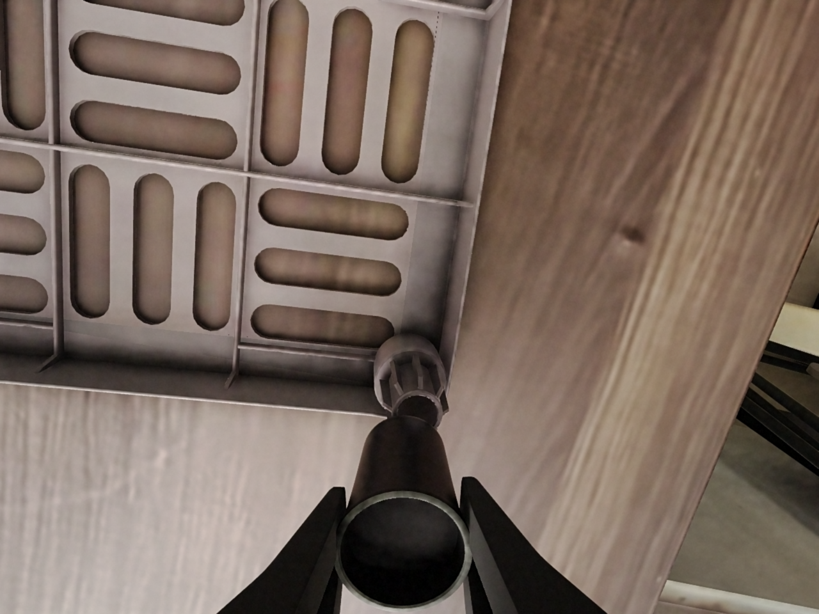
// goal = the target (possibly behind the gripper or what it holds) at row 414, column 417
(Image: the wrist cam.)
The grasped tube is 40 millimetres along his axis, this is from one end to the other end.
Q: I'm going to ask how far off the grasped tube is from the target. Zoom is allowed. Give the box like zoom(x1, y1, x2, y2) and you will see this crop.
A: zoom(260, 340, 510, 590)
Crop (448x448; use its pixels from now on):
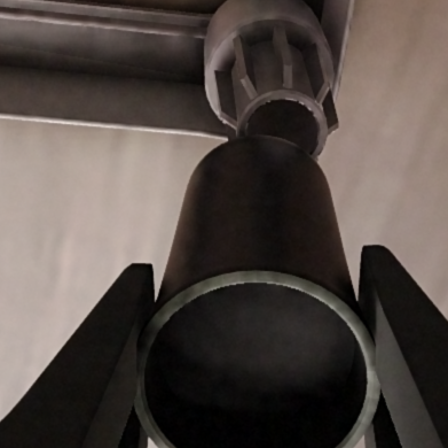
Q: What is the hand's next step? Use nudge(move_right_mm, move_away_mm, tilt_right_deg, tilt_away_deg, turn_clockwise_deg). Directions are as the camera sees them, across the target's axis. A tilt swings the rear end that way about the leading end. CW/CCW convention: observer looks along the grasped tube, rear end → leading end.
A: nudge(5.4, -9.3, 4, 1, 0)
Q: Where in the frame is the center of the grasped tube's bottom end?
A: (258, 198)
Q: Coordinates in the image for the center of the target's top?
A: (281, 133)
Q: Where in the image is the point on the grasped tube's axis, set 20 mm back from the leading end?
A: (257, 274)
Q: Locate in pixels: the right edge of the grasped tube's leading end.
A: (329, 187)
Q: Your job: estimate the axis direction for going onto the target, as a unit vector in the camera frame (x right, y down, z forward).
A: [-0.08, -0.22, 0.97]
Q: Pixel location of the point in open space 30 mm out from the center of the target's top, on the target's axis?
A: (306, 242)
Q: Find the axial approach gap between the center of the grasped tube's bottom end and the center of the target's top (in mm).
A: 1.4
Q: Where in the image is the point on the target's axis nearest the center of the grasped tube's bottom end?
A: (282, 137)
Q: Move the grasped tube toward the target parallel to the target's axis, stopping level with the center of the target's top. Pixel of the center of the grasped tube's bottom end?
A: (257, 193)
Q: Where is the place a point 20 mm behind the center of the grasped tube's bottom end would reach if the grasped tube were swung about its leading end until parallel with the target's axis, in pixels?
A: (269, 275)
